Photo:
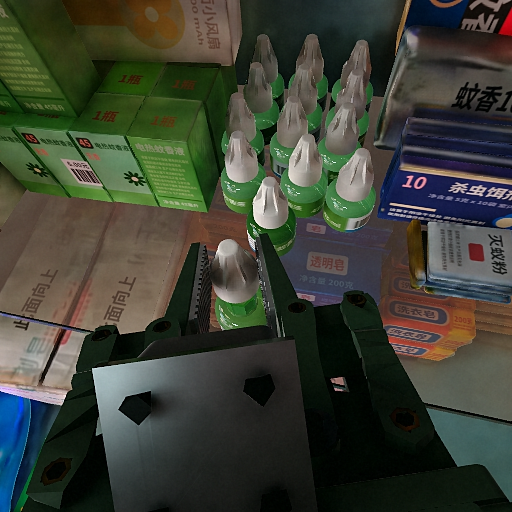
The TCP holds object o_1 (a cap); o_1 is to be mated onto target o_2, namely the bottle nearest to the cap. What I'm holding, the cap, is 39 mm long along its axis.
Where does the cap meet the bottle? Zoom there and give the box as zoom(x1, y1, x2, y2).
zoom(180, 240, 300, 360)
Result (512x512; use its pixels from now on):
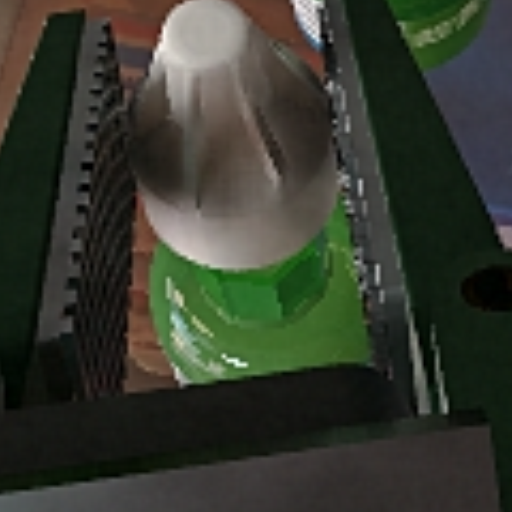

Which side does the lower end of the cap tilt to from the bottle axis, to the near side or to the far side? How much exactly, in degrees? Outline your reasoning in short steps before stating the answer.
If it were straight, the cap would be seen about 25° from end-on
It's seen about 25° from end-on
Its back end leans 25 - 25 = 0°
Final answer: 0 deg

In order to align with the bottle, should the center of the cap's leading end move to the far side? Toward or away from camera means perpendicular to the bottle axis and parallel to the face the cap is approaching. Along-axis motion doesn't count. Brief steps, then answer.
Lower end at [240, 175], bottle at [252, 220]
Gap along the axis ≈ 26.9 mm
Pushed straight on, it lands at [260, 250]
Its miss has a component of 31.2 px to the near side
Scale that way ≈ 6.17 px/mm
Offset = 31.2 / 6.17 = 5.1 mm
Final answer: Yes
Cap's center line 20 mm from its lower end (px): [224, 108]
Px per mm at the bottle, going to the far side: 6.1
